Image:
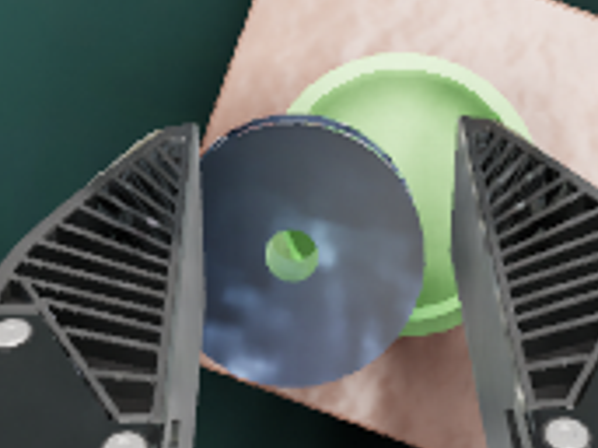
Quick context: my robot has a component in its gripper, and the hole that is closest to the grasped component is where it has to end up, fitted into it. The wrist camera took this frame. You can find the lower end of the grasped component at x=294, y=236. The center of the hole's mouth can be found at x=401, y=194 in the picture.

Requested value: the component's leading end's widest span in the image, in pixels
249 px
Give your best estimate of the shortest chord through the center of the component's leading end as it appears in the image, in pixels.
245 px
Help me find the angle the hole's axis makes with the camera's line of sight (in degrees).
8°
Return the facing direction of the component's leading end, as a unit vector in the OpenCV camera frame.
[0.02, -0.02, 1.00]
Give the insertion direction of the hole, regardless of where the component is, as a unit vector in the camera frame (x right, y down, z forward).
[0.04, 0.02, 1.00]
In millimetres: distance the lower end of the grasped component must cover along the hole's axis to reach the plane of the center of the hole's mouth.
Hard to tell when looking along the axis: probably 0 to 24 mm. A look from the side would help.
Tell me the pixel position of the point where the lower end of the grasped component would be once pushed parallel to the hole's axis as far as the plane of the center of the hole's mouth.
x=298, y=224
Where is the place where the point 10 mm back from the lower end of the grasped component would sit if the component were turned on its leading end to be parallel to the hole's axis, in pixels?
x=291, y=247
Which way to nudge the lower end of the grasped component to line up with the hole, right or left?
Right
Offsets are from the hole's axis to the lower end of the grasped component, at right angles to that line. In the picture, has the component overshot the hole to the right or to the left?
It has overshot to the left.
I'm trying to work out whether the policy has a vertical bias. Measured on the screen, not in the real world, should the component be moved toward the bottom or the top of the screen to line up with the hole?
Top
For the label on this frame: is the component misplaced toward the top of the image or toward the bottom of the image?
Bottom
